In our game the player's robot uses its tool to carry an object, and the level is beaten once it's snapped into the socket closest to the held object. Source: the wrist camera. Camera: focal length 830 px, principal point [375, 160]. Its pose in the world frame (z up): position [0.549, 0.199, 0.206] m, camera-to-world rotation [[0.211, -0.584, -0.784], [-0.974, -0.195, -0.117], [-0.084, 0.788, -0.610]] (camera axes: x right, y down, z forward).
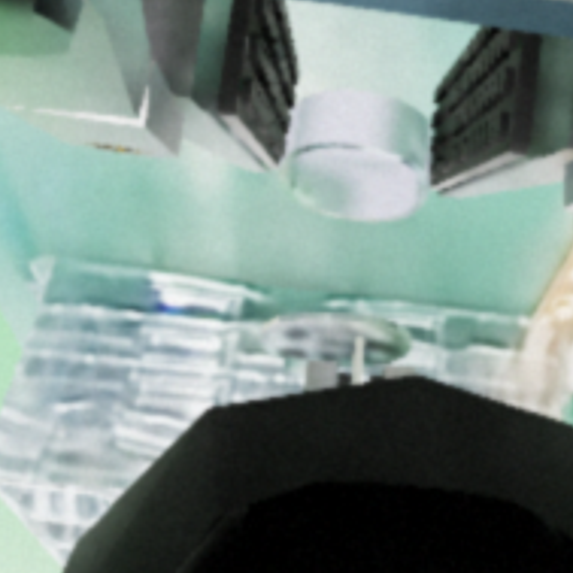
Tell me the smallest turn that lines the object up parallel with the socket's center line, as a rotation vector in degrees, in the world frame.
[-4, 3, 0]
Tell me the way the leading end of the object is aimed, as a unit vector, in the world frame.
[0.06, 0.07, -1.00]
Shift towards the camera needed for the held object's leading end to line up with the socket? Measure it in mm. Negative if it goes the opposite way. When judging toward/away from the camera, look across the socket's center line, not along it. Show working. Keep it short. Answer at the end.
Leading end at [336, 337], socket at [354, 184]
Gap along the axis ≈ 28.8 mm
Pushed straight in, it lands at [354, 190]
Its miss has a component of 6.4 px further from the camera
Scale that way ≈ 3.26 px/mm
Offset = 6.4 / 3.26 = 2.0 mm
So: 2.0
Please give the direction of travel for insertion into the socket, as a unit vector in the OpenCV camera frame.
[0.08, -0.79, 0.61]
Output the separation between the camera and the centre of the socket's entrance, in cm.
14.8 cm
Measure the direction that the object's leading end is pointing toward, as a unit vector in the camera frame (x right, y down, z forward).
[0.03, -0.83, 0.55]
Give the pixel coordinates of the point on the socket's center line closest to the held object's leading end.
[335, 331]
